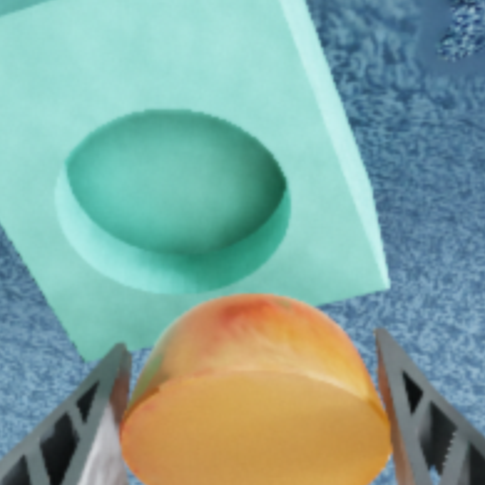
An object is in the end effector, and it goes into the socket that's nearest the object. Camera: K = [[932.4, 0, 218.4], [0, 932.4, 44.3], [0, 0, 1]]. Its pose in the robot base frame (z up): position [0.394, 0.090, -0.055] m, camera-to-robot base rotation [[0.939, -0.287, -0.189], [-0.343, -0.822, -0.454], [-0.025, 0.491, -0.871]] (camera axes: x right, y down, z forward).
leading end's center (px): [253, 351]
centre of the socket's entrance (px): [173, 207]
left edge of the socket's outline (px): [55, 202]
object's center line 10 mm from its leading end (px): [254, 408]
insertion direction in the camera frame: [0.03, -0.49, 0.87]
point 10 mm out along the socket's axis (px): [168, 249]
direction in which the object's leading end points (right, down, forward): [0.02, -0.60, 0.80]
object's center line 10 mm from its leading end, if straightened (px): [254, 403]
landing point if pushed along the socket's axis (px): [253, 290]
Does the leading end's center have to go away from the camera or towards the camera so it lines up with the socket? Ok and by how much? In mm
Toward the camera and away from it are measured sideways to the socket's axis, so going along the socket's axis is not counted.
17 mm towards
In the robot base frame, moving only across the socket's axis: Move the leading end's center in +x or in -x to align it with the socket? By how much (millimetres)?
6 mm -x
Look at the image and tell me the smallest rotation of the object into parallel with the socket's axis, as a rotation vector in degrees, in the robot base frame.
[-7, 2, 0]
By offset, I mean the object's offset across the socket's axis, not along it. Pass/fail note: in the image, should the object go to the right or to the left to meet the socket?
To the left
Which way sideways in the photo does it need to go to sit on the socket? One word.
left
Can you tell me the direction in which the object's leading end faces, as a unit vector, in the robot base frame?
[0.04, 0.12, -0.99]
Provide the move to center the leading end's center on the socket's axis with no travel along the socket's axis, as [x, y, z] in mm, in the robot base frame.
[-6.4, 21.4, 0.0]
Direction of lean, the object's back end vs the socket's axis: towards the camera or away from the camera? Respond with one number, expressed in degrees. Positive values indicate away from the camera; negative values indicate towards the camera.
7
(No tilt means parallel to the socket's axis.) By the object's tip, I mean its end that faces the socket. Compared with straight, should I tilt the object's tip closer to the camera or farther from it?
Farther from the camera.
